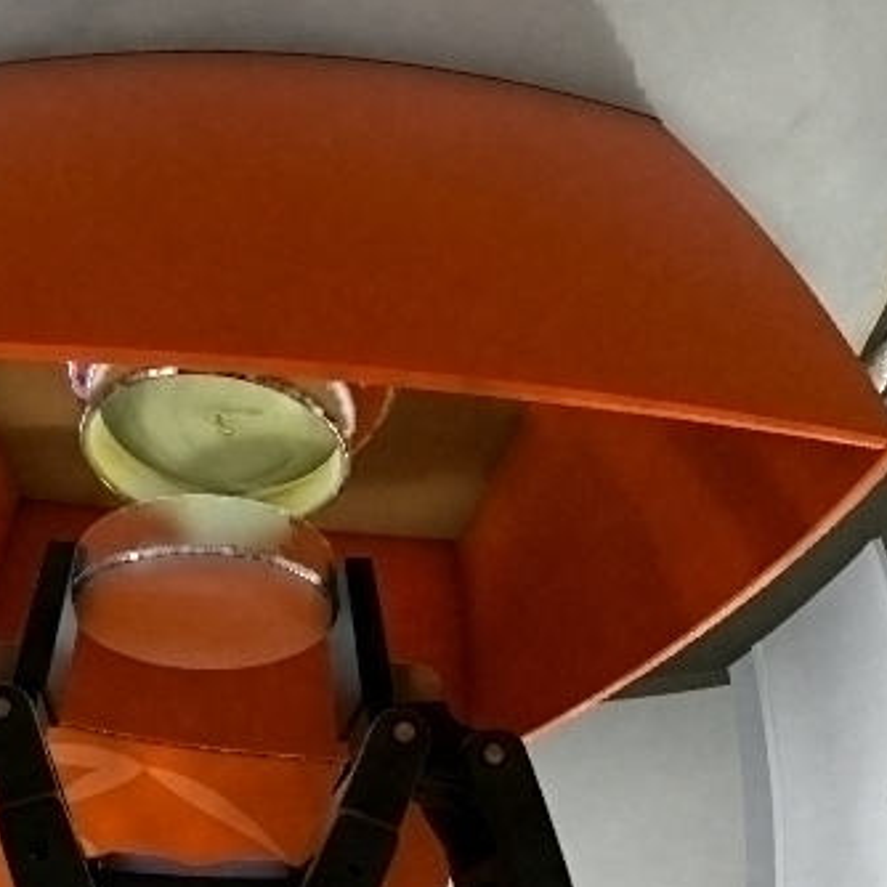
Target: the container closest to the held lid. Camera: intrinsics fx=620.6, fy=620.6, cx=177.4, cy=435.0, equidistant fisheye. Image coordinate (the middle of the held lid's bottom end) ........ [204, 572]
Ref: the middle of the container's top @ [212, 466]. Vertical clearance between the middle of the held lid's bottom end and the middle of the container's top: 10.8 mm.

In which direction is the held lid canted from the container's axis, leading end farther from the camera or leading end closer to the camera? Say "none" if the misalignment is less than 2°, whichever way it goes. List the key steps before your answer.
If it were straight, the held lid would be seen about 64° from end-on
It's seen about 60° from end-on
Its back end leans 64 - 60 = 4° closer to the camera, so its leading end points farther from the camera
Final answer: Farther
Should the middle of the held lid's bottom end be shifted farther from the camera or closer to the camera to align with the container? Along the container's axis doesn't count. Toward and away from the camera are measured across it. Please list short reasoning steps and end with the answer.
Leading end at [204, 572], container at [212, 466]
Gap along the axis ≈ 10.8 mm
Pushed straight on, it lands at [210, 534]
Its miss has a component of 67.5 px farther from the camera
Scale that way ≈ 2.28 px/mm
Offset = 67.5 / 2.28 = 29.6 mm
Final answer: Closer
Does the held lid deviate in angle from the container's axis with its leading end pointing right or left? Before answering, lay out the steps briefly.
Leading end at [204, 572]
10 mm back along its center line: [203, 608]
If it were straight, that would be at [198, 609]
The difference has a component of 4.4 px right
At about 4.25 px/mm, that's 4.4 / 4.25 = 1.0 mm
Its back end leans asin(1.0 / 10) = 6° that way, so its leading end points left
Final answer: Left
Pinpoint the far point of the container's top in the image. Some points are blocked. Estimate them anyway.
[202, 533]
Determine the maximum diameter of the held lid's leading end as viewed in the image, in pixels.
261
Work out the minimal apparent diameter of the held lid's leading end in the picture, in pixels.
133
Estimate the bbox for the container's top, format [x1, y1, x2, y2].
[78, 369, 349, 535]
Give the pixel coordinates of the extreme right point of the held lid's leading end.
[331, 579]
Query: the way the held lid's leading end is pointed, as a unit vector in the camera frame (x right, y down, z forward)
[0.05, -0.73, 0.68]
